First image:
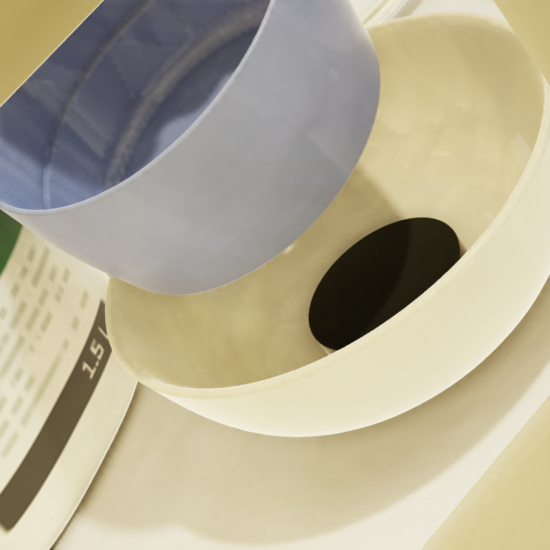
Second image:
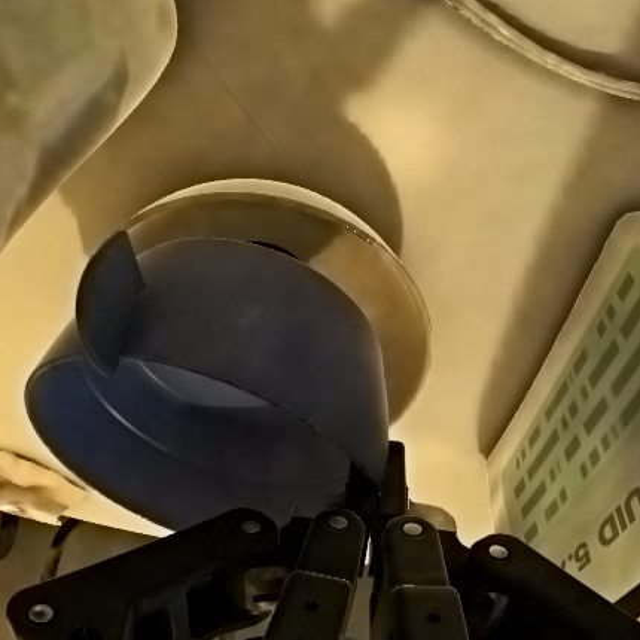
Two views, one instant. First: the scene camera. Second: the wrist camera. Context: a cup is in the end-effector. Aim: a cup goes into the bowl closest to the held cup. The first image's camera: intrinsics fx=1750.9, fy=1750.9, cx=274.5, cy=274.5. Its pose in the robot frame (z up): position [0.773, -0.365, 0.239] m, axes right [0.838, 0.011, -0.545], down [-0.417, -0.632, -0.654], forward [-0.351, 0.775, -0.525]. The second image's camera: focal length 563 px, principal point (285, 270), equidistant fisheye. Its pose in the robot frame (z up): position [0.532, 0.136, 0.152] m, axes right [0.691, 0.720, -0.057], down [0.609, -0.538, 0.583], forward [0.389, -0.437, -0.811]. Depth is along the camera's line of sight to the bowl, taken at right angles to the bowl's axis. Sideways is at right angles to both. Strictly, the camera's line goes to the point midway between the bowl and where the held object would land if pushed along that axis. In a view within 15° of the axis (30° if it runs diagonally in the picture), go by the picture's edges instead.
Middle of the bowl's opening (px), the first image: (316, 193)
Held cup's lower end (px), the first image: (240, 149)
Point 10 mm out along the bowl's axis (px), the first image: (296, 168)
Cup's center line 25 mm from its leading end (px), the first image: (184, 97)
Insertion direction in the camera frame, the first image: [0.55, 0.65, 0.53]
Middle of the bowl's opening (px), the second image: (249, 358)
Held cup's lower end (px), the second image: (242, 345)
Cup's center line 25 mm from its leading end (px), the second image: (219, 404)
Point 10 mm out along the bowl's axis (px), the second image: (246, 377)
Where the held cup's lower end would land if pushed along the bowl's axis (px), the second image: (247, 316)
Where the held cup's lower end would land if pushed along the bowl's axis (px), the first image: (269, 186)
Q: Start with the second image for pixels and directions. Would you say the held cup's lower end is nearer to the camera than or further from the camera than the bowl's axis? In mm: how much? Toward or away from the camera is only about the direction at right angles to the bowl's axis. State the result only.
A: Nearer, 20.8 mm
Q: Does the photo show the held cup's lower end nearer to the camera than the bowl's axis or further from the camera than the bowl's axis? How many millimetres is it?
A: Nearer, 20.8 mm
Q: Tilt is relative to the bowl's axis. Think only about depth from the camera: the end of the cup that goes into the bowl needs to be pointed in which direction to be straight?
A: Away from the camera
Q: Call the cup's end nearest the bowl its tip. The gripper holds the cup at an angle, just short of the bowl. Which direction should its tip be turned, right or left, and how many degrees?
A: Left, 8.8 degrees
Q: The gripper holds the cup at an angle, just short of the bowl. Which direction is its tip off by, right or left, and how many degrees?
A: Right, 8.8 degrees
